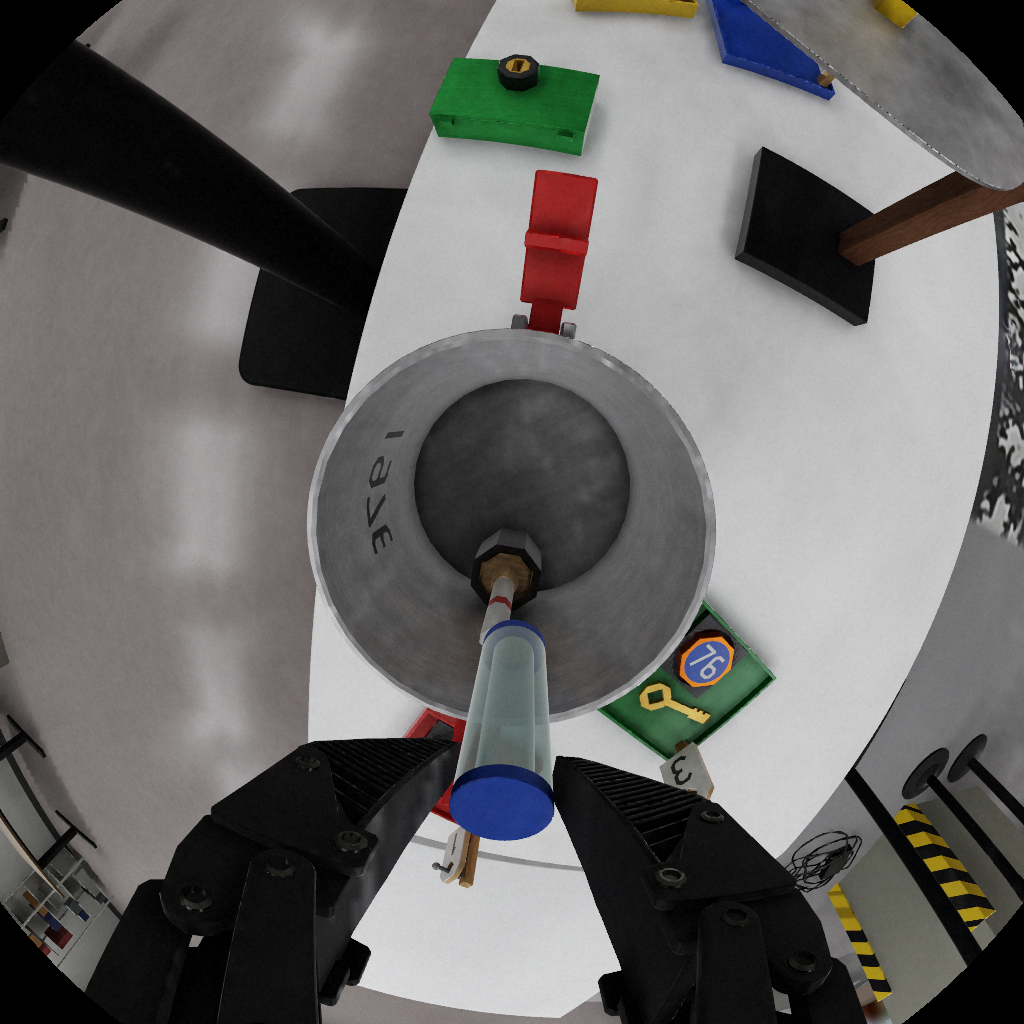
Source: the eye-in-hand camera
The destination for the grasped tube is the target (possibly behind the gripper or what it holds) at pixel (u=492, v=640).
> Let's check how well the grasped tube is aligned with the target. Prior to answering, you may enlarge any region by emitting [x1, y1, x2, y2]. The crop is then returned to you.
[470, 600, 590, 720]
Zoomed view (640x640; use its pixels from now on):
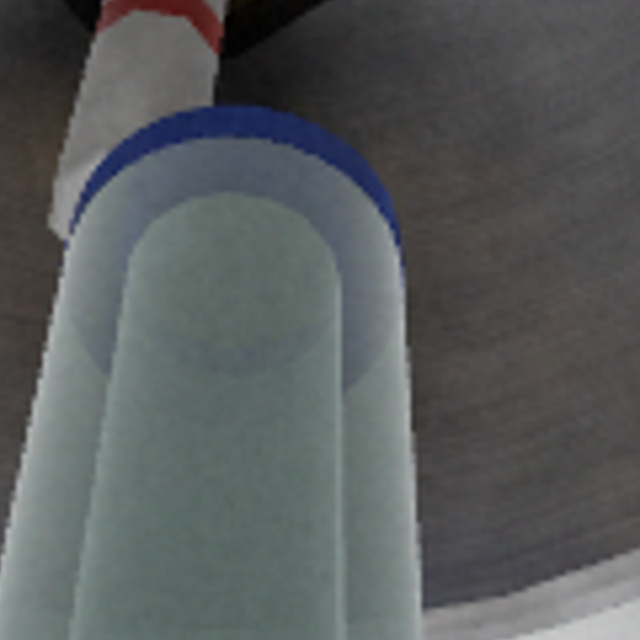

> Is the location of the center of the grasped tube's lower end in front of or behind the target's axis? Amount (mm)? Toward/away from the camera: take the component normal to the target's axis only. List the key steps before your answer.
Leading end at (235, 252), target at (121, 215)
Gap along the axis ≈ 1.2 mm
Pushed straight on, it lands at (235, 245)
Its miss has a component of 11.2 px away from the viewer
Scale that way ≈ 10.23 px/mm
Offset = 11.2 / 10.23 = 1.1 mm
=> 1.1 mm behind

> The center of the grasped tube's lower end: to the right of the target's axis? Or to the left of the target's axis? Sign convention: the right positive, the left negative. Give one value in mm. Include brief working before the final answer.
Leading end at (235, 252), target at (121, 215)
Gap along the axis ≈ 1.2 mm
Pushed straight on, it lands at (235, 245)
Its miss has a component of 117.4 px to the right
Scale that way ≈ 11.86 px/mm
Offset = 117.4 / 11.86 = 9.9 mm
=> +9.9
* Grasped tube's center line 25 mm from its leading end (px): (223, 408)
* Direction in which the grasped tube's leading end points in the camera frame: [0.04, -0.19, 0.98]
